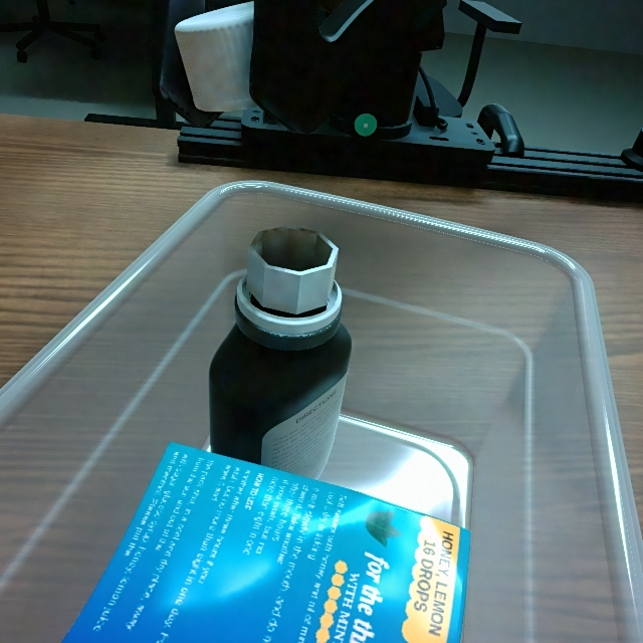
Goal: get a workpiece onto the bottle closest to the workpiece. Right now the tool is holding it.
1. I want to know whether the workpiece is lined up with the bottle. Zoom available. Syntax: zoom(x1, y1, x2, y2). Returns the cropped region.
zoom(40, 0, 420, 380)
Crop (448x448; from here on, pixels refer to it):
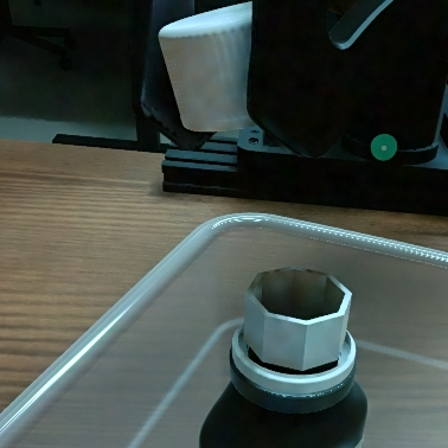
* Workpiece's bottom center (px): [260, 106]
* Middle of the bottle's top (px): [299, 293]
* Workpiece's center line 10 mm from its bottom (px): [246, 48]
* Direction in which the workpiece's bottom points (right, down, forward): [0.18, 0.80, 0.57]
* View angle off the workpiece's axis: 79 degrees
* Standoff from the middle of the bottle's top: 39.3 mm
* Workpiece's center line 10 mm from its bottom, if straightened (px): [262, 48]
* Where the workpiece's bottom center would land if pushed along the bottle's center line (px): [253, 286]
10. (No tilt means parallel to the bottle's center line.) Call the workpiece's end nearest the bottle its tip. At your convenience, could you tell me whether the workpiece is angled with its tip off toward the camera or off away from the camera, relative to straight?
Toward
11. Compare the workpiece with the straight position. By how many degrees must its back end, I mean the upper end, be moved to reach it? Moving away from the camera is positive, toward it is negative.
-5°
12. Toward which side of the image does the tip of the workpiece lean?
Right
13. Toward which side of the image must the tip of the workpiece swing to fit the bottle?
Left
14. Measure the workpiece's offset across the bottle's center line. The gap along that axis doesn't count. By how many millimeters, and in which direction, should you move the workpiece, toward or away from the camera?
1.5 mm toward the camera
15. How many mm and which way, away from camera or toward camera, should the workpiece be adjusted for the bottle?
1.5 mm toward the camera.
